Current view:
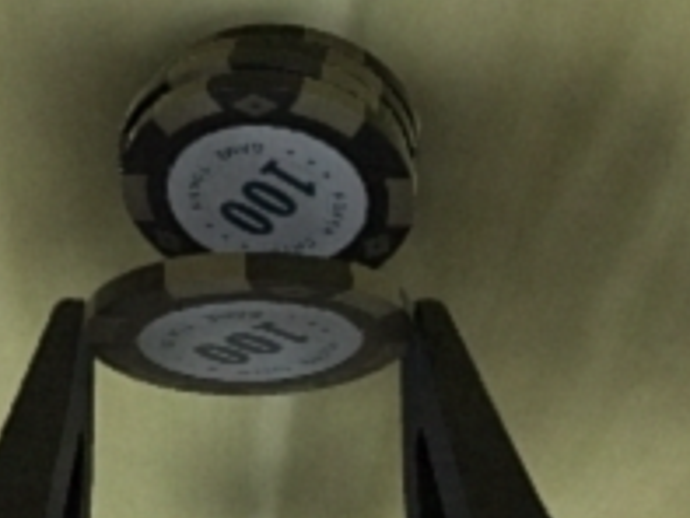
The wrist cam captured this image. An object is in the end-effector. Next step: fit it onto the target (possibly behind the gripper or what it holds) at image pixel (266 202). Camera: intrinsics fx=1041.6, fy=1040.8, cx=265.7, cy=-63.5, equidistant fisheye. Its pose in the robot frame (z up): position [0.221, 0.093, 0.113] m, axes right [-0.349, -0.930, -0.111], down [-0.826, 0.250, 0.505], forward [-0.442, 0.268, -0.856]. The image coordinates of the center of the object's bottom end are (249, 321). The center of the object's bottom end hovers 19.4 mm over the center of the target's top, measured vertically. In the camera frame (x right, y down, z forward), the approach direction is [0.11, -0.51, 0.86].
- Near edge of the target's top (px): (284, 87)
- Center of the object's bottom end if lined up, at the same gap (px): (248, 312)
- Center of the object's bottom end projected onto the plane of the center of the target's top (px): (266, 210)
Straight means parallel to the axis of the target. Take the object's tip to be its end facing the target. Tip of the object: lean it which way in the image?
Right
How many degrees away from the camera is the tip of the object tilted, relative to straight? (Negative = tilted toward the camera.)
-15°
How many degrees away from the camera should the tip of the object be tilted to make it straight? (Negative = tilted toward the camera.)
15°
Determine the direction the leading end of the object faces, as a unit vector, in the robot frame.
[0.30, 0.02, -0.95]
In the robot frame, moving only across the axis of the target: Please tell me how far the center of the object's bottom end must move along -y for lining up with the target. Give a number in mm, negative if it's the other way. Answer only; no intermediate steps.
0.5
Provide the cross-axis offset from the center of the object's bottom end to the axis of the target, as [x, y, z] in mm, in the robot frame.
[1.6, -0.5, 0.0]
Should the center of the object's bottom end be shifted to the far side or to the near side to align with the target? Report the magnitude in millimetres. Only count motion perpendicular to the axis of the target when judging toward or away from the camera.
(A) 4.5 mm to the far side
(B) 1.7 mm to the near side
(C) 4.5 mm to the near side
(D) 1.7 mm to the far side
B
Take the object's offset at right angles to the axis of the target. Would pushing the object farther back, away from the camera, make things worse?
Yes
